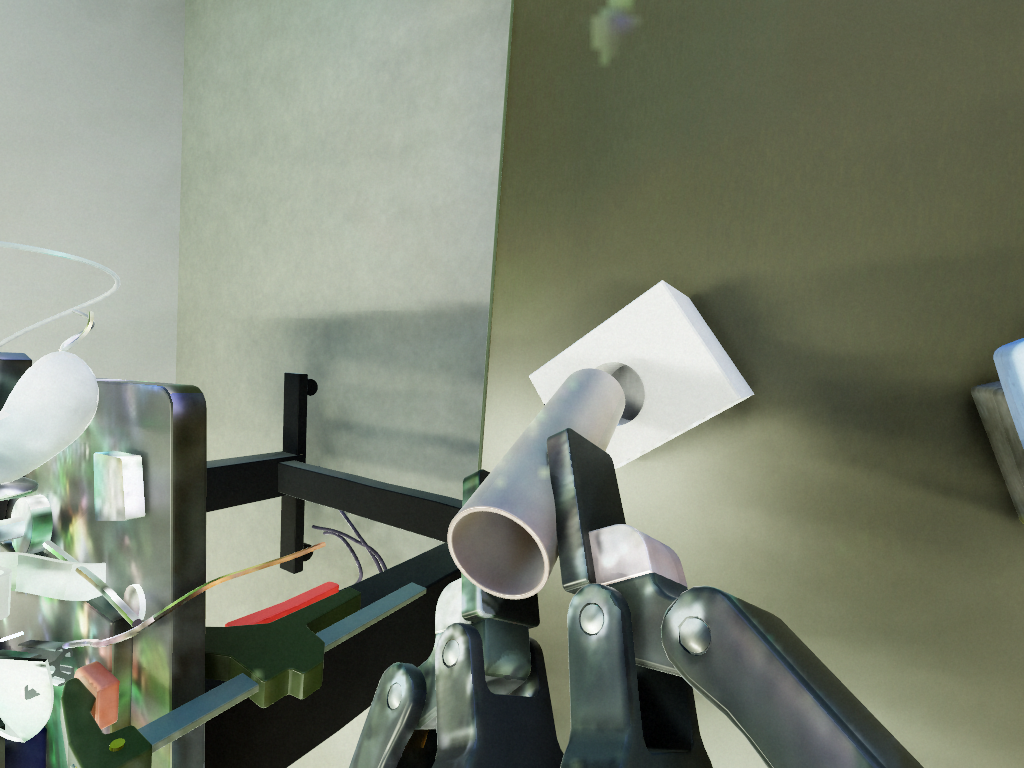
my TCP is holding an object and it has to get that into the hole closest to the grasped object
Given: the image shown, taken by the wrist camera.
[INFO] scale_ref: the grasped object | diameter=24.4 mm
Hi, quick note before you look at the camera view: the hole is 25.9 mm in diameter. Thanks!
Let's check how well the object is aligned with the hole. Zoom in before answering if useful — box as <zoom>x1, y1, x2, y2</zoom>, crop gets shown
<zoom>360, 240, 670, 550</zoom>
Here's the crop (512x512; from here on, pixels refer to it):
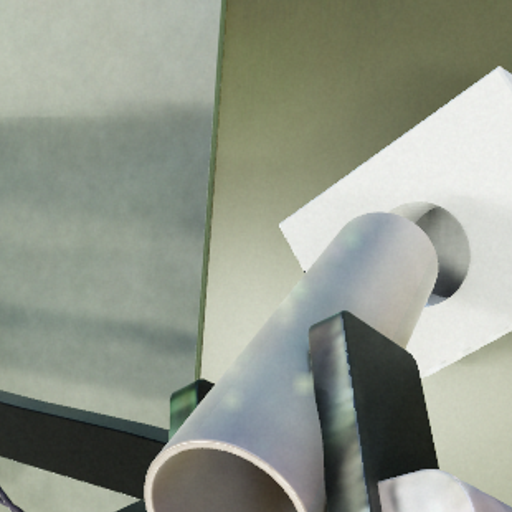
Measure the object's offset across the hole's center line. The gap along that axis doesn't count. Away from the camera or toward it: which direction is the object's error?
Away from the camera.
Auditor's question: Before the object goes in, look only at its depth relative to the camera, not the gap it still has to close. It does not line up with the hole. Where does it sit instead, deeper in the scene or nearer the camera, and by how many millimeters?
Deeper in the scene, 1.5 mm
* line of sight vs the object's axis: 26.6 degrees
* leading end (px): (383, 262)
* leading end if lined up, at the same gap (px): (389, 256)
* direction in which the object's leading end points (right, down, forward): [0.38, -0.35, 0.86]
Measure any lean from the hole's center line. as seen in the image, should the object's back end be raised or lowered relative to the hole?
it should be raised.
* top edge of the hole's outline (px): (412, 201)
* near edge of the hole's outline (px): (470, 249)
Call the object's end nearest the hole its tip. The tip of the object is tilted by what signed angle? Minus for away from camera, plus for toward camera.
-5.3°
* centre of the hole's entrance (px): (417, 254)
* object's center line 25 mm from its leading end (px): (354, 310)
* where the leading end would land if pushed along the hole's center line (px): (412, 259)
